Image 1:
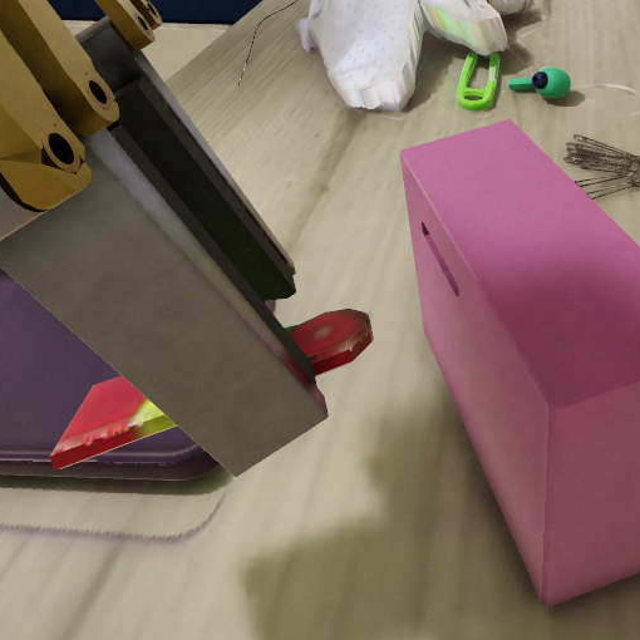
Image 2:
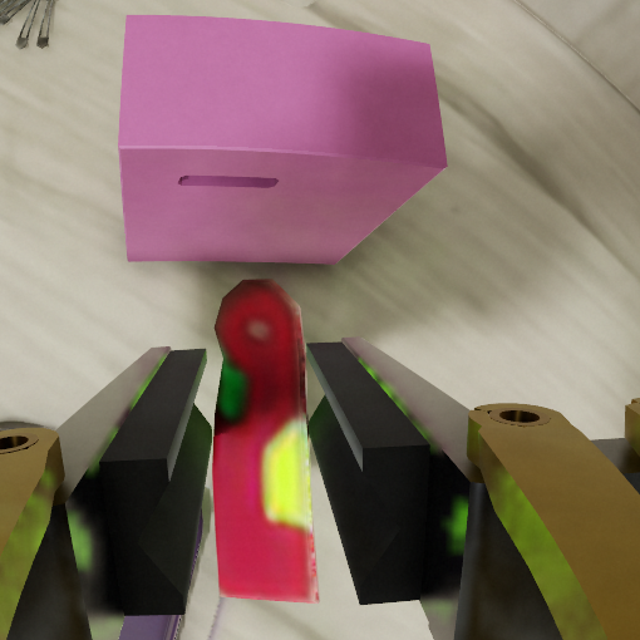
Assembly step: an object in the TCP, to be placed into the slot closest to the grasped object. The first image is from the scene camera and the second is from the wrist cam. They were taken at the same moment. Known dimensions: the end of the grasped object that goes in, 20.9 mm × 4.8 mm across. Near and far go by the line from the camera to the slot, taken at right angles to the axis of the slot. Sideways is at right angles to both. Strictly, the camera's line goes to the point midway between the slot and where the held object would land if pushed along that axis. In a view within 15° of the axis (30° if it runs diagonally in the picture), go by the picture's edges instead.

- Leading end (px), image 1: (372, 324)
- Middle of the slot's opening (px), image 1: (439, 257)
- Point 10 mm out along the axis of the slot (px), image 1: (400, 269)
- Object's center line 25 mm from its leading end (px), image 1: (271, 358)
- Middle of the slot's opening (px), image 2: (228, 181)
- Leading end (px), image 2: (256, 279)
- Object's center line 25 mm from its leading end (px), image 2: (261, 391)
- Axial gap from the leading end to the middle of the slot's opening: 21 mm
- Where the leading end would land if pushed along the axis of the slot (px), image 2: (254, 194)
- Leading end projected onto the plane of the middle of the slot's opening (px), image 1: (453, 299)
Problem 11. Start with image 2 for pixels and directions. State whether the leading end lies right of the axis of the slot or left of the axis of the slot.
Right
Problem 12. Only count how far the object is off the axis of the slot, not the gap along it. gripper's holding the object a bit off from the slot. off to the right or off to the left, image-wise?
to the right
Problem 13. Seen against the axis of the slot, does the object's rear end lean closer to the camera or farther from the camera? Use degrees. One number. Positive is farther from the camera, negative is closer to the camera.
1
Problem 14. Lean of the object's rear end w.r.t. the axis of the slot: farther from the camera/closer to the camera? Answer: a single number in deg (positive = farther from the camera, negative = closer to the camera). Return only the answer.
1
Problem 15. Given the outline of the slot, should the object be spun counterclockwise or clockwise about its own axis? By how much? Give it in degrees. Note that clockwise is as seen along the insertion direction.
30° clockwise
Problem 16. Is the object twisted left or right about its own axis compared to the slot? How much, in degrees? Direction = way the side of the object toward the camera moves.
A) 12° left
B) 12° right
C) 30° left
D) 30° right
C
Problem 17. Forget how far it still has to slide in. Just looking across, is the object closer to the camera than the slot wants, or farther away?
farther away
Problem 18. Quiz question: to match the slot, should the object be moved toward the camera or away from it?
Toward it
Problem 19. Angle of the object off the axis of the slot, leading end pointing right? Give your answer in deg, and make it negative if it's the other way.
-1
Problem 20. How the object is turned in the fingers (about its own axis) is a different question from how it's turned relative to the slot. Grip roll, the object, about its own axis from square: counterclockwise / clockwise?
Counterclockwise
